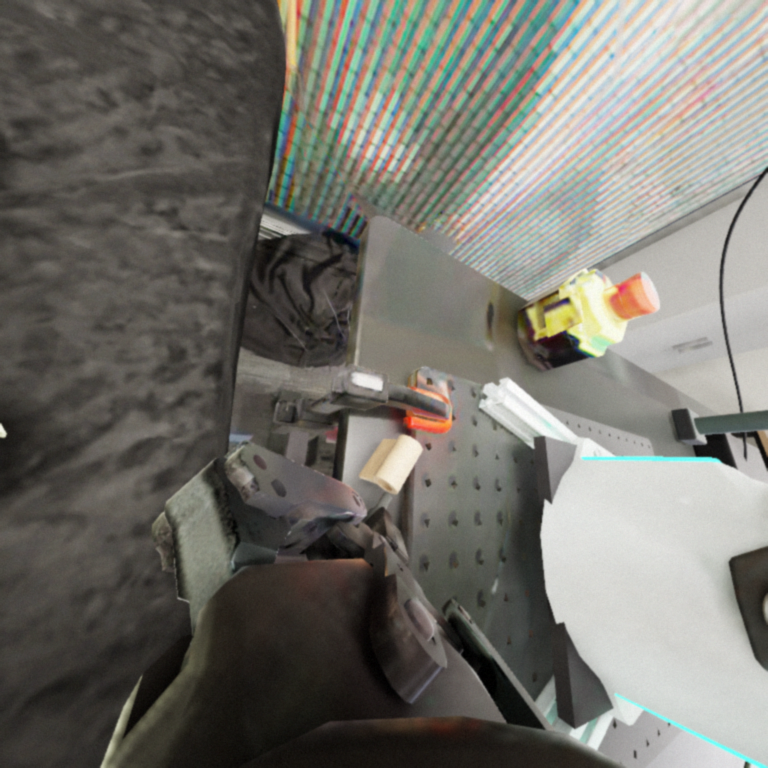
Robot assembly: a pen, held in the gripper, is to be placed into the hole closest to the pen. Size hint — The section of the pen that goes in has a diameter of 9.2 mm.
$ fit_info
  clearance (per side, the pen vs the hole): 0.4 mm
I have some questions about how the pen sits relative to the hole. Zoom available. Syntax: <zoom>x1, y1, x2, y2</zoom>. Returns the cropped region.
<zoom>330, 440, 430, 540</zoom>
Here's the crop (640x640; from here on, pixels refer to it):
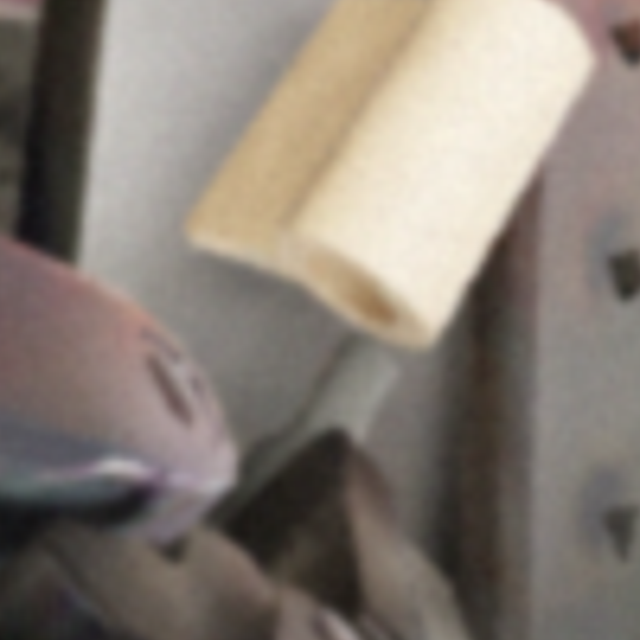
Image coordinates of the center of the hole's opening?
(351, 290)
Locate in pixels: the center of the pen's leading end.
(369, 353)
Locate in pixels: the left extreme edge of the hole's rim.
(306, 259)
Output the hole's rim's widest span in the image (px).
110 px
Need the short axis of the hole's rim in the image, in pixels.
30 px
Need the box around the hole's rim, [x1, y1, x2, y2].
[306, 256, 397, 324]
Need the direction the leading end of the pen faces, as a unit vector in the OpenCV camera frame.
[0.50, -0.61, 0.61]
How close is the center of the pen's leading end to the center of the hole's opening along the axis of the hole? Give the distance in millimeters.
3.4 mm
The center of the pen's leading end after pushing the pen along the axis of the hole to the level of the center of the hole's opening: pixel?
(387, 321)
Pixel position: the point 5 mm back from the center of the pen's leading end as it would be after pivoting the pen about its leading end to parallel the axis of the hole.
(340, 401)
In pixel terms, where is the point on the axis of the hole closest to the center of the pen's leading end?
(332, 321)
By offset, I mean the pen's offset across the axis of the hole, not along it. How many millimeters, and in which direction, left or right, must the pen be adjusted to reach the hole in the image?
4.4 mm, left
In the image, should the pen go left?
Yes
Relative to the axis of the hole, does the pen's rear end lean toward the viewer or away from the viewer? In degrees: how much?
toward, 6°
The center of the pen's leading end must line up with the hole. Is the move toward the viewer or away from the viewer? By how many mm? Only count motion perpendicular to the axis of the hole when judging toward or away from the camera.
toward, 1.6 mm
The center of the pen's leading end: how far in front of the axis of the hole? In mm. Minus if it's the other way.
-1.6
